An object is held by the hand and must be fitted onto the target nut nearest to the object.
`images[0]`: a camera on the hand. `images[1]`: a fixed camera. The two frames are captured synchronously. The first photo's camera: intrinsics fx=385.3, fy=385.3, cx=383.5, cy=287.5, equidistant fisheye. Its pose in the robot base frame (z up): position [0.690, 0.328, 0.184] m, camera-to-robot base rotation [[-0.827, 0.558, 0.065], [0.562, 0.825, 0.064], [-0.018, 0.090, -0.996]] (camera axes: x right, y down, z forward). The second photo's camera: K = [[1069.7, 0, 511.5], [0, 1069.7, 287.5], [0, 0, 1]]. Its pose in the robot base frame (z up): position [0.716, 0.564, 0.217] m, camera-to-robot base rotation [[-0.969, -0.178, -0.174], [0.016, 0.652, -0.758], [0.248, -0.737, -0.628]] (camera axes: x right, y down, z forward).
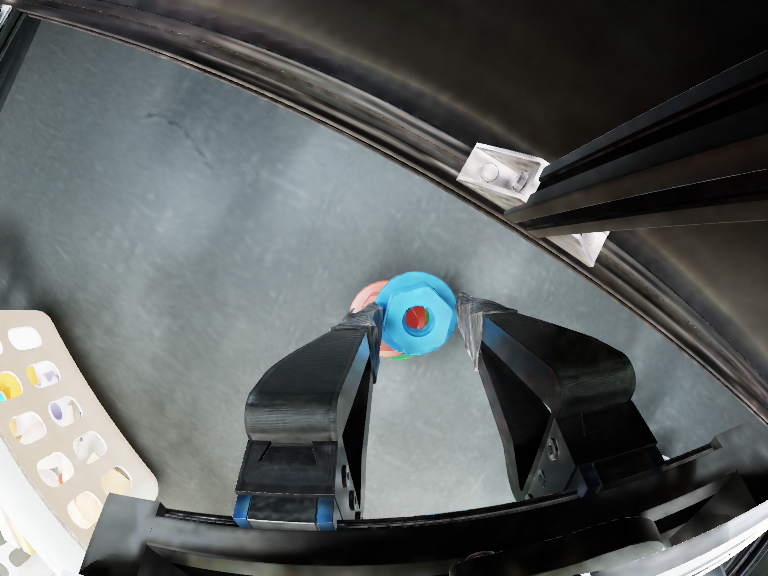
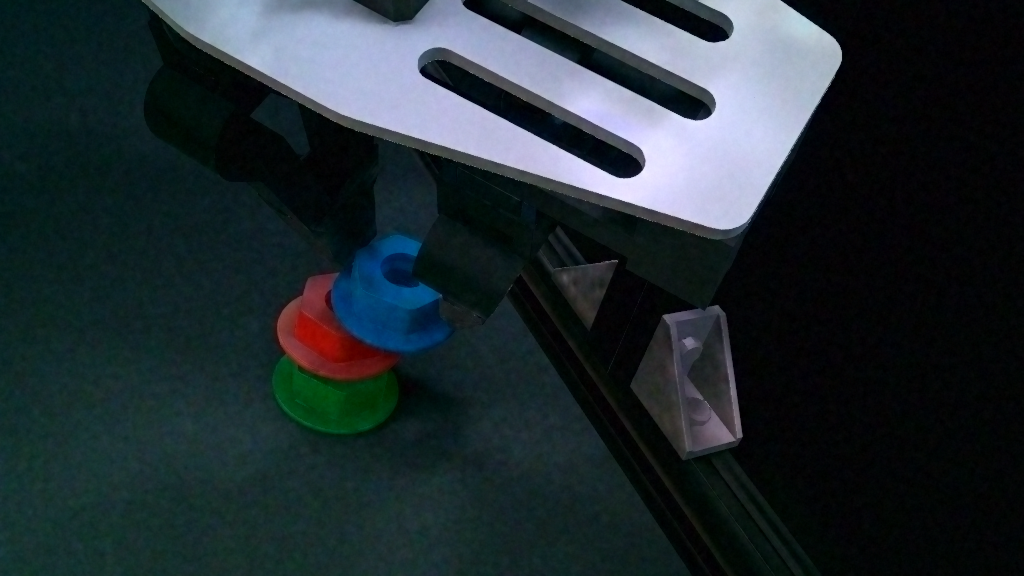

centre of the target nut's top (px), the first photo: (387, 323)
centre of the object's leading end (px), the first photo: (415, 313)
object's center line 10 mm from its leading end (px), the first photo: (418, 319)
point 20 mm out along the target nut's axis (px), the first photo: (386, 333)
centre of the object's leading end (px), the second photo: (396, 304)
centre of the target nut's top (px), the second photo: (348, 301)
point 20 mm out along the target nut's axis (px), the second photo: (360, 243)
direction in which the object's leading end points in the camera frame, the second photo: [-0.23, 0.69, 0.69]
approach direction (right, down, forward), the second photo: [-0.25, 0.74, 0.63]
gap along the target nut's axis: 4.1 mm
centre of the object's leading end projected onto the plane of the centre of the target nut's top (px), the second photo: (393, 315)
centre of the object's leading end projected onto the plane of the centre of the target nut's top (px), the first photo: (414, 311)
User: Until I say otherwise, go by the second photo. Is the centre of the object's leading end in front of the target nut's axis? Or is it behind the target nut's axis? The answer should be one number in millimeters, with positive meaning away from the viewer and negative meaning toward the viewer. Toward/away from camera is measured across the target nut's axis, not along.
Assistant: -1.6
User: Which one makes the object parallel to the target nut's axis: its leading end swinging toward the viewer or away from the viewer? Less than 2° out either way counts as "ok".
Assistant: toward
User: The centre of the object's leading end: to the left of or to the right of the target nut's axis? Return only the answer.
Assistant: right
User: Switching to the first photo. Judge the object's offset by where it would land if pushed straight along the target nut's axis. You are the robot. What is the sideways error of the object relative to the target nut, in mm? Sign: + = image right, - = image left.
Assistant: +11.6 mm
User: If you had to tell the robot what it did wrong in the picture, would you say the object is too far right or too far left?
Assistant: I'd say it's too far right.
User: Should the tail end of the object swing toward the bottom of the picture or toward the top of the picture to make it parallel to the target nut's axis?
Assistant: up
